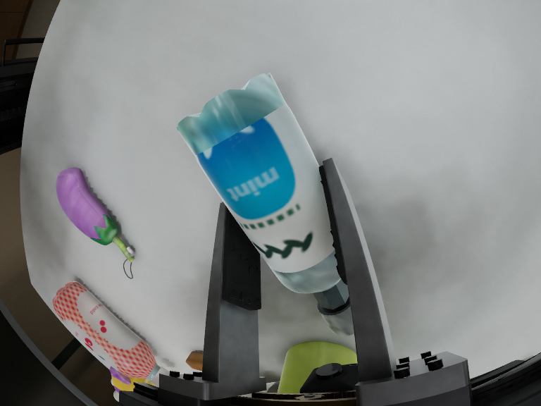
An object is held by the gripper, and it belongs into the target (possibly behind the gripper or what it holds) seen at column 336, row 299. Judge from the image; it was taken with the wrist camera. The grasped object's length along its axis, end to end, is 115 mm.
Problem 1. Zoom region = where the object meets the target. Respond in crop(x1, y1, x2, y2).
crop(270, 210, 410, 350)
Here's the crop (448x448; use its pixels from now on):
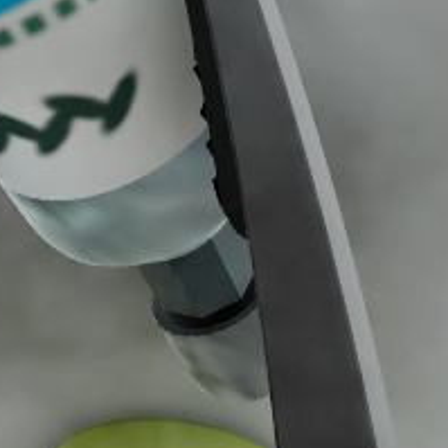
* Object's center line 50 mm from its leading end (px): [89, 65]
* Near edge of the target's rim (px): [232, 318]
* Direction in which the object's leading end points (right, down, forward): [0.47, 0.80, 0.38]
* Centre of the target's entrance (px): [213, 284]
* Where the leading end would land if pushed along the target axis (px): [214, 289]
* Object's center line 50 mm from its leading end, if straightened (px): [76, 47]
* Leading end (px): [205, 272]
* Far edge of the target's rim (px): [195, 253]
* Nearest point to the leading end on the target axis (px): [203, 267]
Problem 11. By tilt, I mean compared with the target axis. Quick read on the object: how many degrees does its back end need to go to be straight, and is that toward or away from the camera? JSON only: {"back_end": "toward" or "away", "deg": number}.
{"back_end": "away", "deg": 8}
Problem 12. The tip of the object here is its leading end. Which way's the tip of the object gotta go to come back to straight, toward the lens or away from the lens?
Toward
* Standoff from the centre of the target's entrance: 4.6 mm
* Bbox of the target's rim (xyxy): [160, 242, 267, 329]
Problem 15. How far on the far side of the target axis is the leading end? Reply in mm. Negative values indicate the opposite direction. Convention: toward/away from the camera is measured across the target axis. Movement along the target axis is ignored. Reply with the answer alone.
-1.5
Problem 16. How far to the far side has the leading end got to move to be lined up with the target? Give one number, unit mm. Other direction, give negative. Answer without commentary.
1.5
